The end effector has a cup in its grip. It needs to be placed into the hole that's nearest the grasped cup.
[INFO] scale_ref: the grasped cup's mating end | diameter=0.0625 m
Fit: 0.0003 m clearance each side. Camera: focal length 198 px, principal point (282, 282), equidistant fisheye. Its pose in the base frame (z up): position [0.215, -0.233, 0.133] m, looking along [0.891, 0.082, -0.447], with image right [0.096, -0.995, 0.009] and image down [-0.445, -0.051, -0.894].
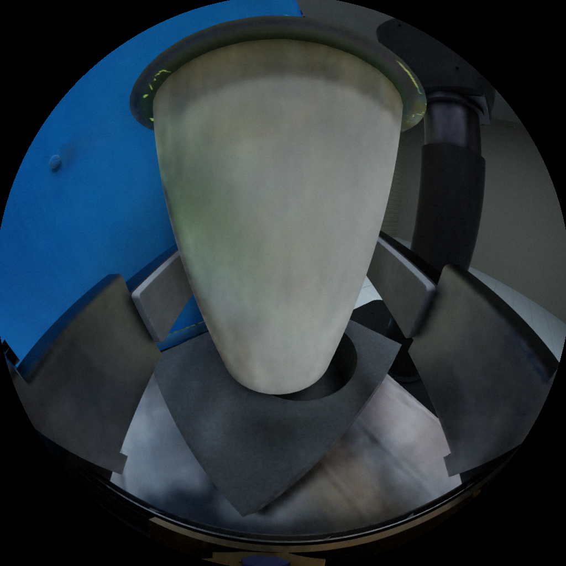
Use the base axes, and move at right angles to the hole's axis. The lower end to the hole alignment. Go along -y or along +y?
-y
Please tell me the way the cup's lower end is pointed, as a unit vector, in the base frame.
[0.01, 0.00, -1.00]
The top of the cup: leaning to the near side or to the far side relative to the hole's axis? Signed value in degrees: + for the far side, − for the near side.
-1
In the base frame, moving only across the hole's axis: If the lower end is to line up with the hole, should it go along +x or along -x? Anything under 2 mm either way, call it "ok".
+x
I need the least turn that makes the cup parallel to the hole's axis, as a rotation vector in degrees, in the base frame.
[0, 1, 0]
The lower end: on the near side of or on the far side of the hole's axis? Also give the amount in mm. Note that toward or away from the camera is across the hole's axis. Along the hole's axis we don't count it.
Near side, 4 mm
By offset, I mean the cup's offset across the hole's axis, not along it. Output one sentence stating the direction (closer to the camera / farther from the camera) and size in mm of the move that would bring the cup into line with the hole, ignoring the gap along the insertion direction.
Move it 4 mm farther from the camera.
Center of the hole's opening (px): (299, 350)
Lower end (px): (277, 351)
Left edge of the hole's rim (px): (241, 347)
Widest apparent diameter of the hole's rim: 117 px
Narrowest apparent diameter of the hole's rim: 85 px
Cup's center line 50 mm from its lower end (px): (276, 258)
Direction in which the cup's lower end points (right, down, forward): [-0.01, 0.89, 0.46]
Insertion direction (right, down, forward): [-0.01, 0.89, 0.45]
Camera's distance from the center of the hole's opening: 10.9 cm
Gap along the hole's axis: 3 mm
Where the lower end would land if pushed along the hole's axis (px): (277, 355)
